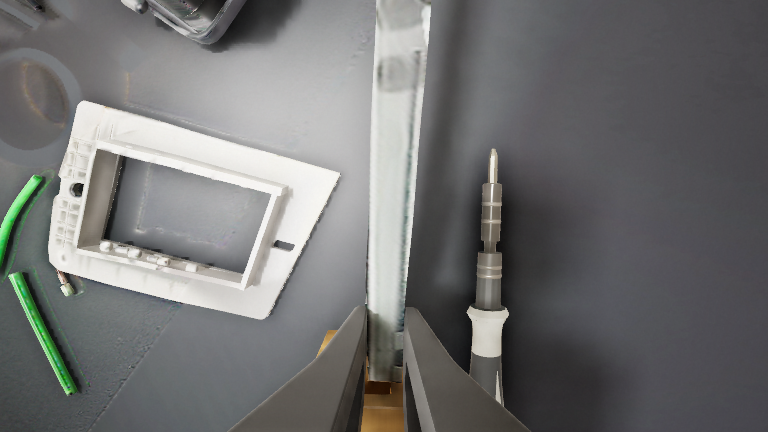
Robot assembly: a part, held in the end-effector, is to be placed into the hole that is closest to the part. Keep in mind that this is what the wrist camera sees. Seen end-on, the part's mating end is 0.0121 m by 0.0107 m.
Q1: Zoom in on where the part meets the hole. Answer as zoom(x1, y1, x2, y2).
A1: zoom(290, 252, 470, 432)
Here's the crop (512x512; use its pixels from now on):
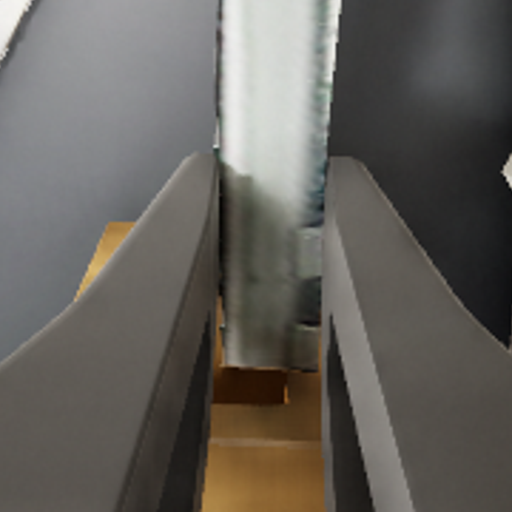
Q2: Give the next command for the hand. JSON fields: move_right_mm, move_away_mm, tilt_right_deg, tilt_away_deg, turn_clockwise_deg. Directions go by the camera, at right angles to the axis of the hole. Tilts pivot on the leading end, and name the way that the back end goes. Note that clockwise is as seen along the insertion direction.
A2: {"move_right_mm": -4.4, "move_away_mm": -2.2, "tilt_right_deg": 0, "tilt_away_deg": 19, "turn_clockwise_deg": -1}
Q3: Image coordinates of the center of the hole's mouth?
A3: x=229, y=371
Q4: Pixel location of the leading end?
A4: x=271, y=333
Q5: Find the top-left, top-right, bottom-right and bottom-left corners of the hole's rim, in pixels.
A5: x=176, y=340, x=287, y=344, x=287, y=407, x=163, y=402
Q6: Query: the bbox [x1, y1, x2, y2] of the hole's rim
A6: [163, 340, 287, 407]
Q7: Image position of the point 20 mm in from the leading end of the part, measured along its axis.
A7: x=277, y=181
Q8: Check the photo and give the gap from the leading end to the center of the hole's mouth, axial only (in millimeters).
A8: 3 mm
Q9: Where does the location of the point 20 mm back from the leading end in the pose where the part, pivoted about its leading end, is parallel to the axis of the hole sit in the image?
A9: x=277, y=153
